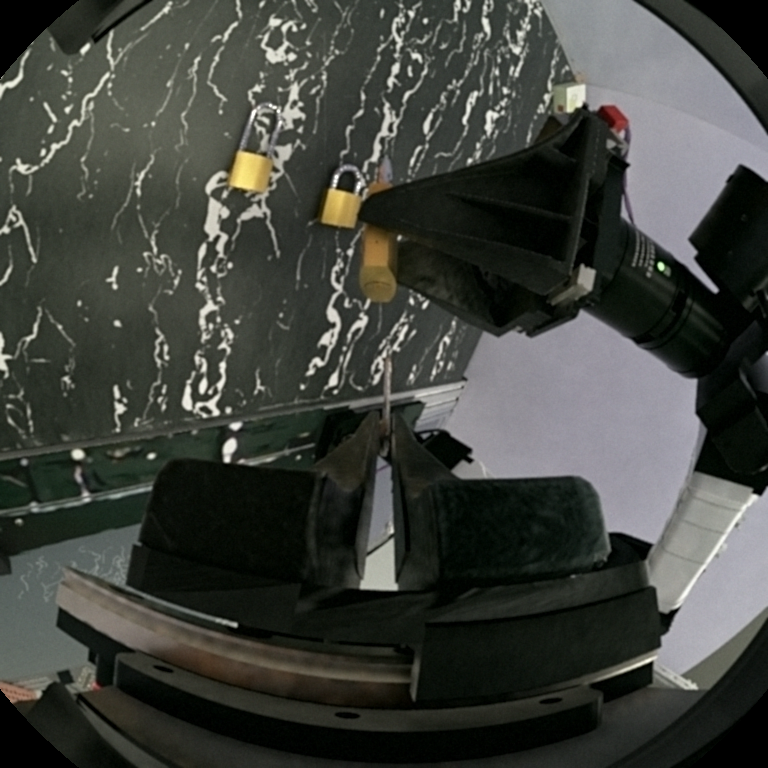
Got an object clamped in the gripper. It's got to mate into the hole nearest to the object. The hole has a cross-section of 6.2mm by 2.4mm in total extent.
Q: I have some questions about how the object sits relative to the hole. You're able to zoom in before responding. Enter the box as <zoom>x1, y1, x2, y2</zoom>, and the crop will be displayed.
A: <zoom>300, 240, 490, 430</zoom>
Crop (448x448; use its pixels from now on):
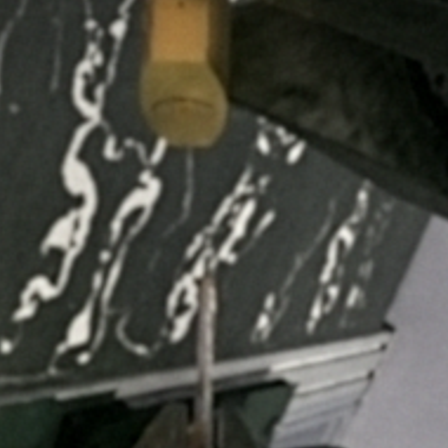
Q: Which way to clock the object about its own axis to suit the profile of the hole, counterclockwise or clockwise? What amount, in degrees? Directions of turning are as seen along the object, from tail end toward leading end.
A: Can't tell exactly from this view: probably between 17 degrees clockwise and 20 degrees counterclockwise. I'd look again from closer, or from another side.
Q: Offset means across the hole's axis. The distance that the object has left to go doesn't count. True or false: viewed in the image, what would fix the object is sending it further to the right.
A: False
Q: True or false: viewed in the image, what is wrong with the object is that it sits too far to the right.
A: True
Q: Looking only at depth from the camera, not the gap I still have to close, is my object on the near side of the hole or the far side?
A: It's on the near side.
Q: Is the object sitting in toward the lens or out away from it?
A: in
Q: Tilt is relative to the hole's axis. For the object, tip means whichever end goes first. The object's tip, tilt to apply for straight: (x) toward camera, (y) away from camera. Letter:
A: y
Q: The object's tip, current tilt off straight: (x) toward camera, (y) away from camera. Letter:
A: x
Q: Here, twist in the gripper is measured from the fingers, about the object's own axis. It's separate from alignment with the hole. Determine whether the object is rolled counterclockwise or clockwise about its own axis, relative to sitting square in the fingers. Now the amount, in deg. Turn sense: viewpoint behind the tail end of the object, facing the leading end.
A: Hard to tell from this view: somewhere between 0 degrees and 37 degrees counterclockwise. A closer look or another angle would help.
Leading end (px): (208, 277)
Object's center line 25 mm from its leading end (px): (202, 417)
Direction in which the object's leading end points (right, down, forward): [0.04, -1.00, -0.08]
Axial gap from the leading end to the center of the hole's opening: 31.4 mm
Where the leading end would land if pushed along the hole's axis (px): (216, 108)
